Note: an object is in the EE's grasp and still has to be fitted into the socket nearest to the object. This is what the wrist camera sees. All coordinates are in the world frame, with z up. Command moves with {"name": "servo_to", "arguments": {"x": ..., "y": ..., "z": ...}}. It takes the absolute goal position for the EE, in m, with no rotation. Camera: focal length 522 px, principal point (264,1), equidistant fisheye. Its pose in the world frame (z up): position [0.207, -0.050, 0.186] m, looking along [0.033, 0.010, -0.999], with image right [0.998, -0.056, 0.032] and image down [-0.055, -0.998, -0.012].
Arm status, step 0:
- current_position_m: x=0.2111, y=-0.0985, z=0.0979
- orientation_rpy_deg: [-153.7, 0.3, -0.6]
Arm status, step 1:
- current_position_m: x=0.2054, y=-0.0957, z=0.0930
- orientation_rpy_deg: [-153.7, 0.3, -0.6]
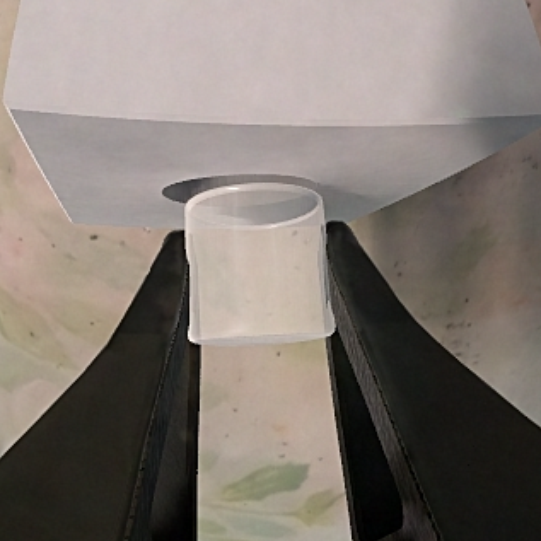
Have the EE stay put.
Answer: {"name": "servo_to", "arguments": {"x": 0.2054, "y": -0.0957, "z": 0.0930}}
